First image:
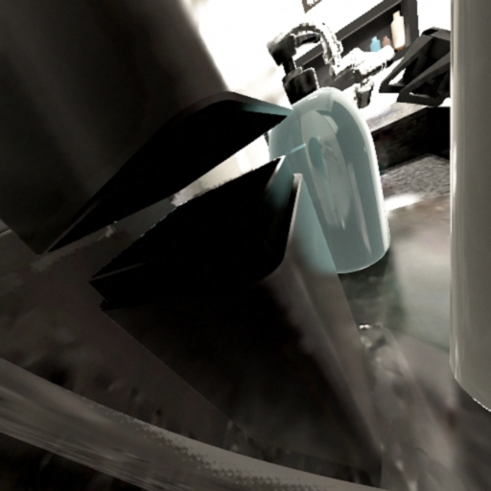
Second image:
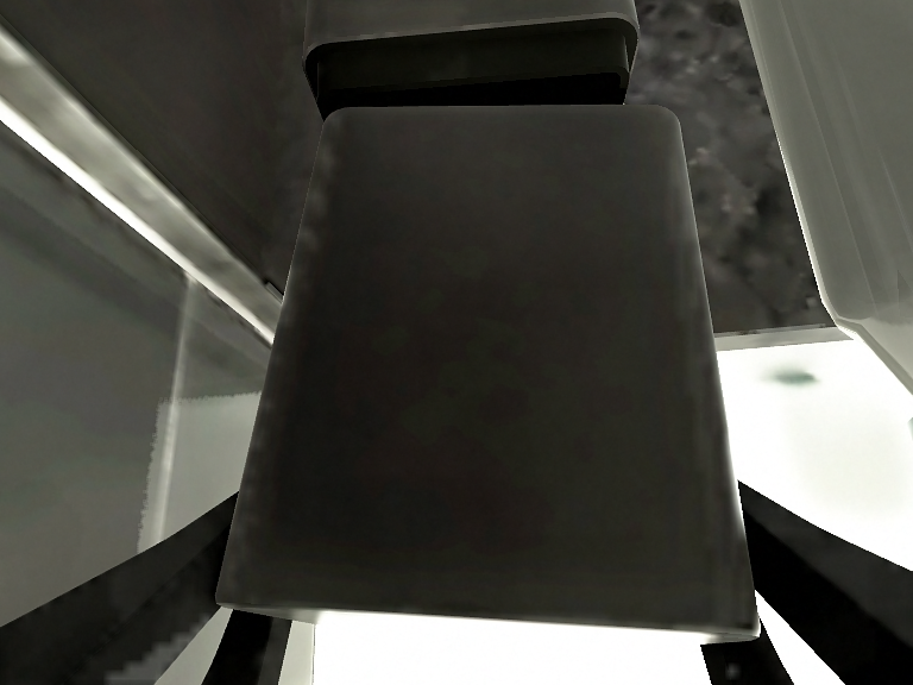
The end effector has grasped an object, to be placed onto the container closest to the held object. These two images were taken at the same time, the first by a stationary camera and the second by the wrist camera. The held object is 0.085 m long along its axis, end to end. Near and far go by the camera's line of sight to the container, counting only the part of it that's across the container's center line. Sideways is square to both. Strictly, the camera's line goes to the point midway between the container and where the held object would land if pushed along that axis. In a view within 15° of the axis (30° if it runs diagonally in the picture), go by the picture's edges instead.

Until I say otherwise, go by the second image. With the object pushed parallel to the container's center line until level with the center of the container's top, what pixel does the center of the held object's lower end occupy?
(494, 178)

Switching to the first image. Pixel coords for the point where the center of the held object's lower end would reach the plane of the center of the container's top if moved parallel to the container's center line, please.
(203, 209)

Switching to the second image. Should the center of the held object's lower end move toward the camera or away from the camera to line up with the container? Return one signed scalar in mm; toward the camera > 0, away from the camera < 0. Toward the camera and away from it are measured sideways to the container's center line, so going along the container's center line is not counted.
1.4

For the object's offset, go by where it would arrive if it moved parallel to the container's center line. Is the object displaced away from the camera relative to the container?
Yes

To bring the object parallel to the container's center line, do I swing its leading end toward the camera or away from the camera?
toward

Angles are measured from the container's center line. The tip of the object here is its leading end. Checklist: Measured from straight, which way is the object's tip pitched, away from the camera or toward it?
The tip is pitched 6° away from the camera.

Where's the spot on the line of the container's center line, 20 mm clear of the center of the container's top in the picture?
(481, 250)

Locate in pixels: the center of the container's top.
(476, 176)

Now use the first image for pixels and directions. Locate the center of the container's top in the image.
(196, 211)

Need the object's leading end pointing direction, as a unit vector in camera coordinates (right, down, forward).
[0.49, 0.82, 0.30]

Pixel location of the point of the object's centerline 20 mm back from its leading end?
(141, 112)

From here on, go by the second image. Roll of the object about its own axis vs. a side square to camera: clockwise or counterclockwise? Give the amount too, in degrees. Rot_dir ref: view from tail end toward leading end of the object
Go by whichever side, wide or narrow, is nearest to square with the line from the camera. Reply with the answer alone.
1 deg counterclockwise

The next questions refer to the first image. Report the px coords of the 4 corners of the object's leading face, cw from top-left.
(31, 262), (207, 89), (296, 112), (178, 192)

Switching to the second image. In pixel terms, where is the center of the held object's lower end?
(497, 221)

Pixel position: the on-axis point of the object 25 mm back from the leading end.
(494, 315)

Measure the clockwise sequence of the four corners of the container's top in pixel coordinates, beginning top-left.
(313, 87), (633, 62), (588, 236), (374, 250)

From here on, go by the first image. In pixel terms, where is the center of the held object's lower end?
(182, 176)

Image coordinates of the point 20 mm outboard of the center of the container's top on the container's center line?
(160, 156)

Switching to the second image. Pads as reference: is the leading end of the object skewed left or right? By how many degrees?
4 deg right
